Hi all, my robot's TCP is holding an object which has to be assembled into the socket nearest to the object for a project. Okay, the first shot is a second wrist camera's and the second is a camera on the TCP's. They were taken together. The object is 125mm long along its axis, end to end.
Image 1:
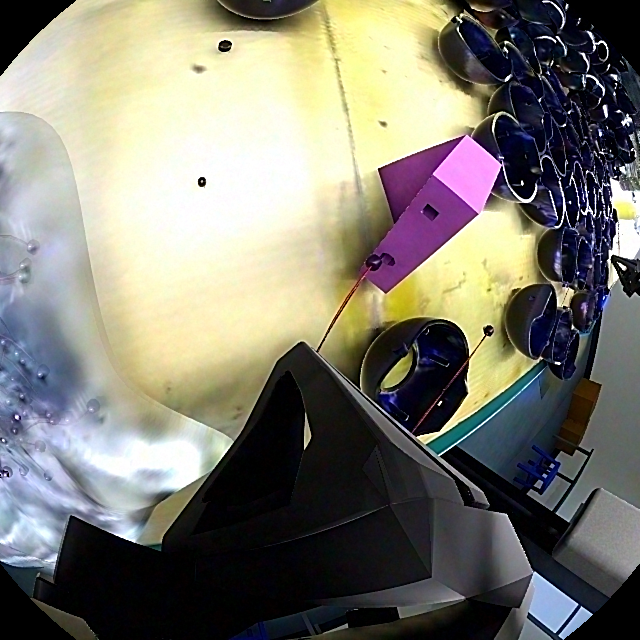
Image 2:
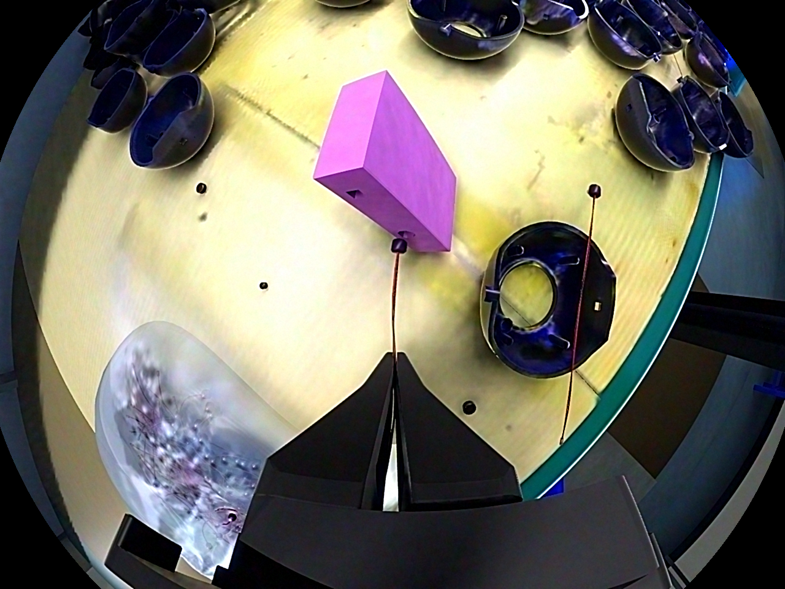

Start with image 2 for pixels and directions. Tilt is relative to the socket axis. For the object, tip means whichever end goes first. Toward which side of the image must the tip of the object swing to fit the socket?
Right
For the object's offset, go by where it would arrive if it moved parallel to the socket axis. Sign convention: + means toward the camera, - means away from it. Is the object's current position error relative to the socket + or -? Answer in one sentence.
The error is -.
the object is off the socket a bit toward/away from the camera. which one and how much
away, 3.4 mm
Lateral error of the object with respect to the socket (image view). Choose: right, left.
Left
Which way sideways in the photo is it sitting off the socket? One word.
left
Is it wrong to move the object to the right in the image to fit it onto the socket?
No
